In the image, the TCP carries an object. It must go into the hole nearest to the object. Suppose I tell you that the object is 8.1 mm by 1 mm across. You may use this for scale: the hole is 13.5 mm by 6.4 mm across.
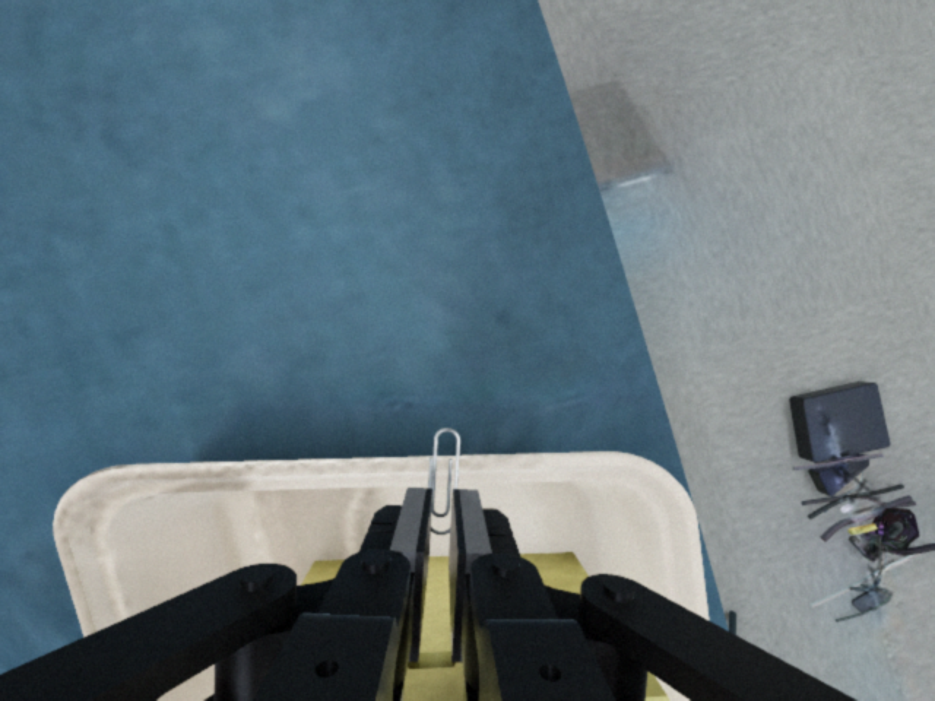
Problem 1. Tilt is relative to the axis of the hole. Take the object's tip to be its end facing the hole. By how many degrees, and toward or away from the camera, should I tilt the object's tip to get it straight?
7 degrees, toward the camera.
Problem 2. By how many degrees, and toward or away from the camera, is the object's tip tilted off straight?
7 degrees, away from the camera.
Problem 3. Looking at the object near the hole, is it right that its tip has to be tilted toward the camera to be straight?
Yes
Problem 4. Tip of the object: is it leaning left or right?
Left.
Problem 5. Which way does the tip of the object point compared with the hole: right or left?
Left
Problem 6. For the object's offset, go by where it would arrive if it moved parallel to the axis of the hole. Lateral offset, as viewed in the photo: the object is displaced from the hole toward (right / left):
Right
